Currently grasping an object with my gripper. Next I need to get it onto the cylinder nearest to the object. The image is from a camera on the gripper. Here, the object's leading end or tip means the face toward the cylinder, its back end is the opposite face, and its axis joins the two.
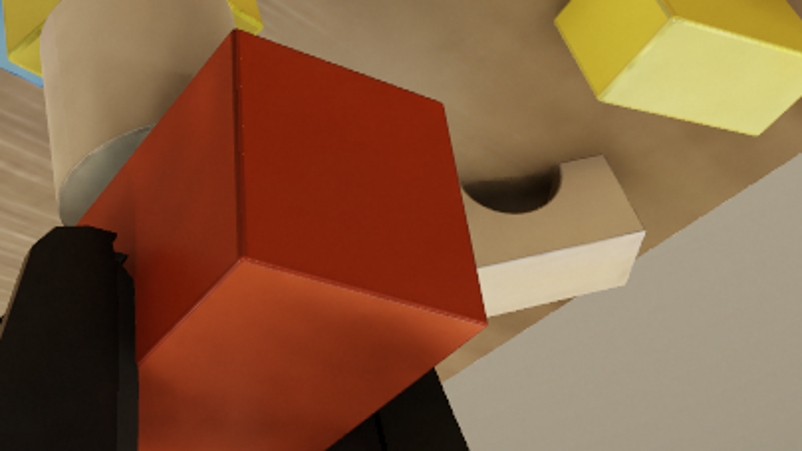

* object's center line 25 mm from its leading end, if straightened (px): [257, 385]
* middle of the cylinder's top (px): [168, 193]
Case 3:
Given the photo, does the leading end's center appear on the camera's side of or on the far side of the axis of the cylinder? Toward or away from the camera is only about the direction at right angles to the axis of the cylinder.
camera's side
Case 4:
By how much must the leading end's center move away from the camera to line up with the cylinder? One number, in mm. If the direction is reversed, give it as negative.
4.1
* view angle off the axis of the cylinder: 54°
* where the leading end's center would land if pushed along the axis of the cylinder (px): [208, 166]
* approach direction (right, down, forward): [-0.23, -0.66, 0.71]
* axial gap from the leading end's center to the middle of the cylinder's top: 6.4 mm
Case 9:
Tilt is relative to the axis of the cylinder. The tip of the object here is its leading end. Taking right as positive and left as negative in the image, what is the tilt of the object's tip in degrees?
10°
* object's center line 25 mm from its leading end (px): [221, 390]
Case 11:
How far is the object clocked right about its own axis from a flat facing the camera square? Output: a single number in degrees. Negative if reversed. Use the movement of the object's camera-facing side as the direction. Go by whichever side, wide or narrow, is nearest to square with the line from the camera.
29
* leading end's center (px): [216, 205]
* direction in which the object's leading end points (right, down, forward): [-0.07, -0.68, 0.73]
